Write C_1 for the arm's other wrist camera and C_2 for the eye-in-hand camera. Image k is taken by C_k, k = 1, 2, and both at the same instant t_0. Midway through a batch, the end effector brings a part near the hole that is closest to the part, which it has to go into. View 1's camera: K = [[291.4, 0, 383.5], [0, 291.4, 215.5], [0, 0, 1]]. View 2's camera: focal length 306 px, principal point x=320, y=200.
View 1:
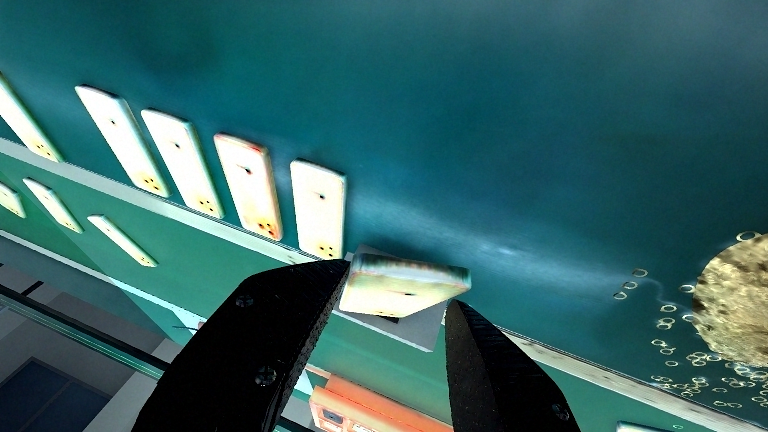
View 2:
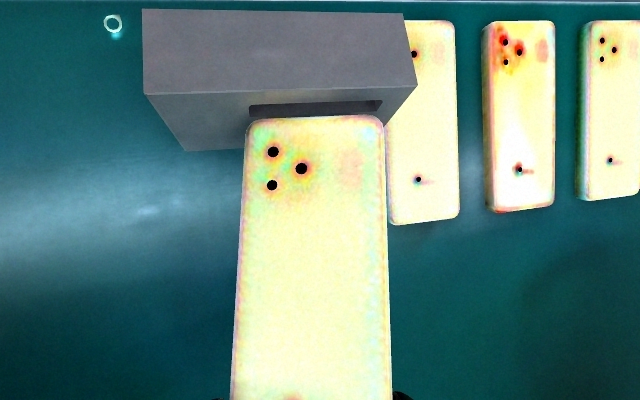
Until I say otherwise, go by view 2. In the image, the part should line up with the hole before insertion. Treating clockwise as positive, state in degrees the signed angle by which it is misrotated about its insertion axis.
-15.8°
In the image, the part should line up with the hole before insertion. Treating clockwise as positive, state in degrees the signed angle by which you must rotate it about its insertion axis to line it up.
+15.8°
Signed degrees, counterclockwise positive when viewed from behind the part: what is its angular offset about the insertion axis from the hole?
+15.8
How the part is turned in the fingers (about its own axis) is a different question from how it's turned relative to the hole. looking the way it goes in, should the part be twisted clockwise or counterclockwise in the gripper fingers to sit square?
clockwise
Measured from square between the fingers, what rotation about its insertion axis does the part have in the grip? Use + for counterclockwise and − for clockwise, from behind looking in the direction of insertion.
12.1°
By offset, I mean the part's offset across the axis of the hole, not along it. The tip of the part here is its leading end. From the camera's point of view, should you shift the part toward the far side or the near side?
The far side
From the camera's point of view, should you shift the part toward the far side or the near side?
The far side
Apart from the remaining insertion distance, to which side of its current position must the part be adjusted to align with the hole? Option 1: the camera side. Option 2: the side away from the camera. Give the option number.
2
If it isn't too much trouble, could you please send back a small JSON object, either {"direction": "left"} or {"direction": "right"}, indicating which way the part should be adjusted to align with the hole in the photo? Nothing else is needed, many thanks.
{"direction": "right"}
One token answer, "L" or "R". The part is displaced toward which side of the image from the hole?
L
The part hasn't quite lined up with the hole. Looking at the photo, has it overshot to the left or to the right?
It has overshot to the left.
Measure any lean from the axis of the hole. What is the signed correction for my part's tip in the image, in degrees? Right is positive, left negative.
-8.2°
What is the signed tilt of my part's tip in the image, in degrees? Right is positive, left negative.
8.2°
